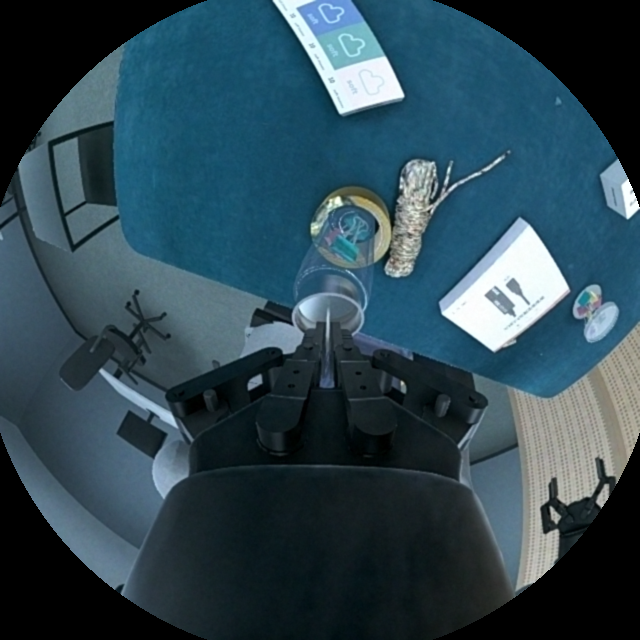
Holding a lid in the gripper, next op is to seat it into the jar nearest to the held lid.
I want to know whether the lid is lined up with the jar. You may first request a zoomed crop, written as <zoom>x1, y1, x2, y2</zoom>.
<zoom>250, 230, 410, 390</zoom>
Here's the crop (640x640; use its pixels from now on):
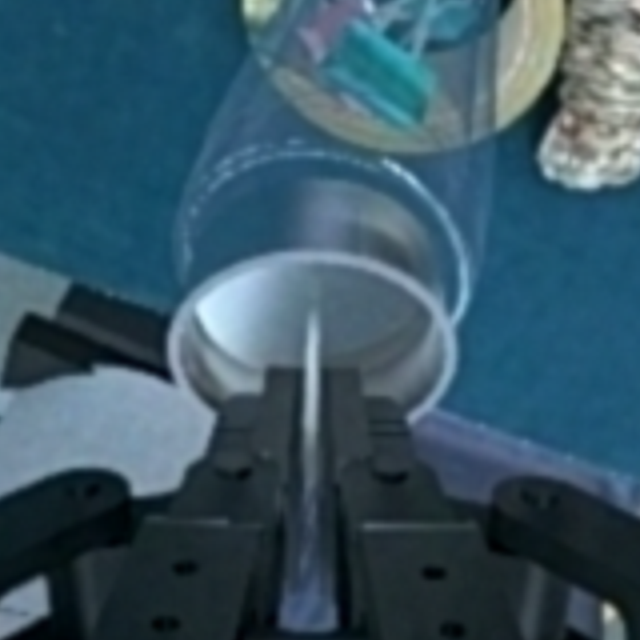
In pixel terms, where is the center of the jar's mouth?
[320, 274]
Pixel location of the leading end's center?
[313, 277]
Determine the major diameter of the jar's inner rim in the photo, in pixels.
271
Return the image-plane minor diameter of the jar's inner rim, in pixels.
211
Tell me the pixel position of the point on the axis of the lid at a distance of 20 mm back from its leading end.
[312, 354]
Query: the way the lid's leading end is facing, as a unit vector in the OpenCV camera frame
[0.04, -0.74, 0.67]
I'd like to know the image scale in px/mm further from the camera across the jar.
3.9
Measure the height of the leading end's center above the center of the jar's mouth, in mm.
6.3
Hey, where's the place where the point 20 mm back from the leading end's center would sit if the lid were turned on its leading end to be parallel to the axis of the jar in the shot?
[293, 347]
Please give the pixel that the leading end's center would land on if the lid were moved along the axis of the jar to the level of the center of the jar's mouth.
[319, 257]
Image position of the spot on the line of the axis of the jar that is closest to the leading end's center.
[314, 294]
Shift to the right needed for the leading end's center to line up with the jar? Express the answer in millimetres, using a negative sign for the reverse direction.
1.1
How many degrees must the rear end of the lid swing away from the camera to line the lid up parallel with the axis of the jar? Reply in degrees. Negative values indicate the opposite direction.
-1.8
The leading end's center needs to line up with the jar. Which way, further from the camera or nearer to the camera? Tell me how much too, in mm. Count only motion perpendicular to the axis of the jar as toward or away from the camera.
4.2 mm further
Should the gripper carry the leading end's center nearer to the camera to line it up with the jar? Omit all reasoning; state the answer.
No
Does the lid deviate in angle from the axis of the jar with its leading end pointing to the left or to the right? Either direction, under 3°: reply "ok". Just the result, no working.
Left
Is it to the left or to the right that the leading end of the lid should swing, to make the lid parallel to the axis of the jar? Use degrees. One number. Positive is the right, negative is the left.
10.4
